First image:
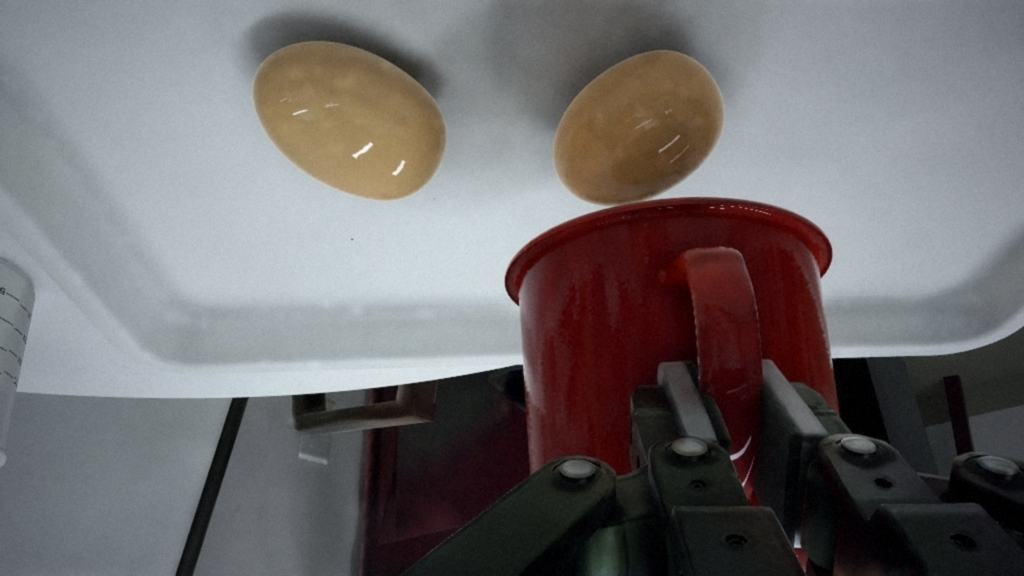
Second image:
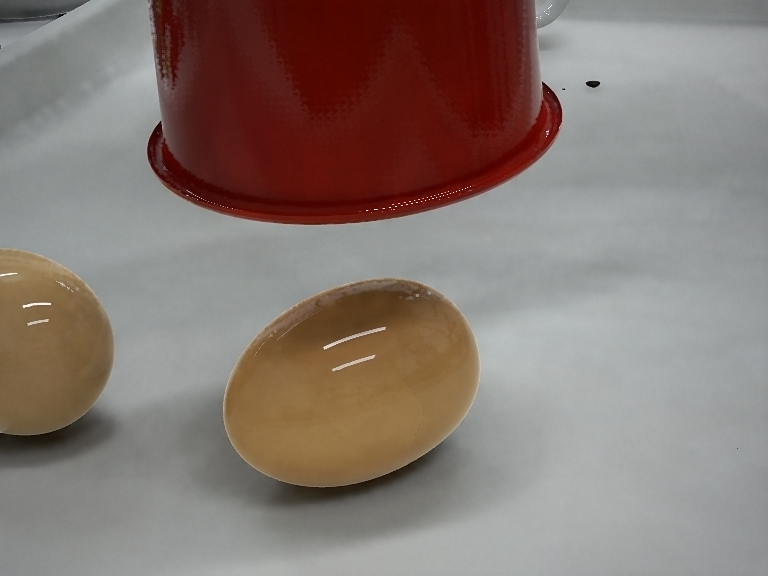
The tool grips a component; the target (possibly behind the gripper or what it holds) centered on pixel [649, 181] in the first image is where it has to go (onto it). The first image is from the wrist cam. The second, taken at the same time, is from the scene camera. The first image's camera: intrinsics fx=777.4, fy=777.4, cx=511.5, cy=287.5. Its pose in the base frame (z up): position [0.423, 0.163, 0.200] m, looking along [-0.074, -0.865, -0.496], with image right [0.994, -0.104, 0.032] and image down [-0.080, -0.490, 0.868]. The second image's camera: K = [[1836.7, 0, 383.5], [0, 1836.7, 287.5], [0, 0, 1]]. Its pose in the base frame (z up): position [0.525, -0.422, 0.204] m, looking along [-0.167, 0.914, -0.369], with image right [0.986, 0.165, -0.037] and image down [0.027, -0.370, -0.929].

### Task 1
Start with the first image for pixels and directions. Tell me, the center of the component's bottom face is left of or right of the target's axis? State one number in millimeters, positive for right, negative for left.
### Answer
-0.4
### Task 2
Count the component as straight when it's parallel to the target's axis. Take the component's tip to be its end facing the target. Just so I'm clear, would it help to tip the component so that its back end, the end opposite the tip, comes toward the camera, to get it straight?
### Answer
Yes
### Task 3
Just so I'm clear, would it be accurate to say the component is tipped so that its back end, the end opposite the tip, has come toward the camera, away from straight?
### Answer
No
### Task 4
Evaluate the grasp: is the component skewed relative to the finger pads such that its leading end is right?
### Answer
No
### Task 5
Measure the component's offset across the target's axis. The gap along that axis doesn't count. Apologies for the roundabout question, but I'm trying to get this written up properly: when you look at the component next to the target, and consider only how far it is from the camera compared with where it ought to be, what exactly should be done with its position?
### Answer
Move it farther from the camera
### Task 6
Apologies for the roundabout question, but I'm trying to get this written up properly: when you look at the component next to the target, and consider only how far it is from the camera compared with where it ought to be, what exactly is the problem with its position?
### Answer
It's too close to the camera
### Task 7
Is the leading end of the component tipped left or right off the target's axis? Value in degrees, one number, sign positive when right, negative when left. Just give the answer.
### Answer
2
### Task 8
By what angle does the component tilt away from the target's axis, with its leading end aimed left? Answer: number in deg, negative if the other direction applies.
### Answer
-2
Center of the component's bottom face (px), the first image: [661, 268]
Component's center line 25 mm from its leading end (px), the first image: [669, 350]
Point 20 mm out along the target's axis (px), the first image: [657, 233]
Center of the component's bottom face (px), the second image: [354, 138]
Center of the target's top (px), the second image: [362, 290]
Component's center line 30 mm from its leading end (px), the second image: [342, 11]
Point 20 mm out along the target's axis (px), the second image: [358, 207]
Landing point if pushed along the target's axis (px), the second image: [360, 283]
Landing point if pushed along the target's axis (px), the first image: [646, 173]
